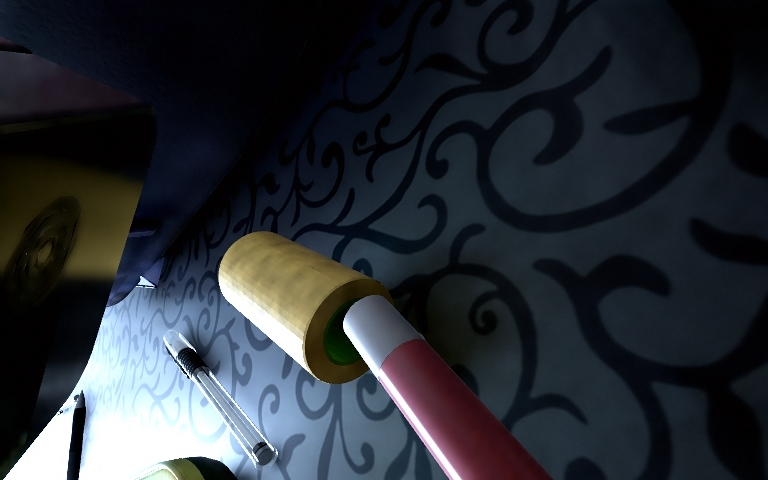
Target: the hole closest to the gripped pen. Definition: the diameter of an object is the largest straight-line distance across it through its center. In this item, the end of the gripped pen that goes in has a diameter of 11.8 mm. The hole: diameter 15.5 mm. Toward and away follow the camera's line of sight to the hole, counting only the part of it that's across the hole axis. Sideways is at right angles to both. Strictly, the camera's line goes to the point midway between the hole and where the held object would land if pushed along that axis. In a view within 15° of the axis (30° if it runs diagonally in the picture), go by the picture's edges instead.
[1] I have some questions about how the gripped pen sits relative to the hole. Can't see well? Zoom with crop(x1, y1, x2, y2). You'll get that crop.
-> crop(250, 80, 630, 460)
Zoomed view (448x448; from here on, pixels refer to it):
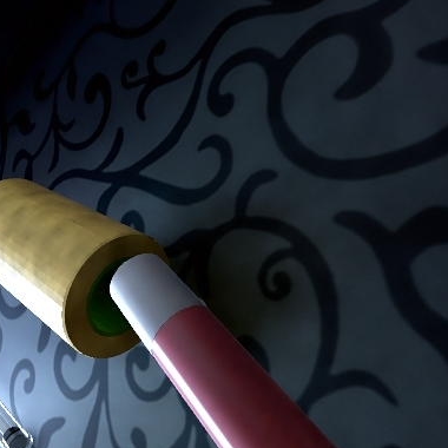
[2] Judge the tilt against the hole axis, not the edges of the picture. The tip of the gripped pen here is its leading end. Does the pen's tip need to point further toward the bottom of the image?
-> Yes
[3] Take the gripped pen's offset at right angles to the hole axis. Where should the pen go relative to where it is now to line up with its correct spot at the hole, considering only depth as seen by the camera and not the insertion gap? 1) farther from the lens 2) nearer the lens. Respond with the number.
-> 1
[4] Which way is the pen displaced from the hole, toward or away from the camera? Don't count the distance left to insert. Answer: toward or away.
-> toward
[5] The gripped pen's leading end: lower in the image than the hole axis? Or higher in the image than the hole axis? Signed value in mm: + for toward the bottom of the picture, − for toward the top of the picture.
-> -5
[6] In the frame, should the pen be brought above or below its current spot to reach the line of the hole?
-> Below
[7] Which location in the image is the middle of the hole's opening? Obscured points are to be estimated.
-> (122,297)
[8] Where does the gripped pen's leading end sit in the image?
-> (135,276)
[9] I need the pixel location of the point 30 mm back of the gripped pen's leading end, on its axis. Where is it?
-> (238,402)
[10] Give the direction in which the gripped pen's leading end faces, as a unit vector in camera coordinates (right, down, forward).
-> [-0.51, -0.45, 0.73]
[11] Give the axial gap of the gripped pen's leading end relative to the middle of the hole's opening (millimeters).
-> 10 mm
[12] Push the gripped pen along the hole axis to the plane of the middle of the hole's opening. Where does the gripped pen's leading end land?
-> (103,257)
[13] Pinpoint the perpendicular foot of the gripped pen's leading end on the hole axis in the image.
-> (153,317)
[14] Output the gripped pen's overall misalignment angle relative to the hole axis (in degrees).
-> 15.3°
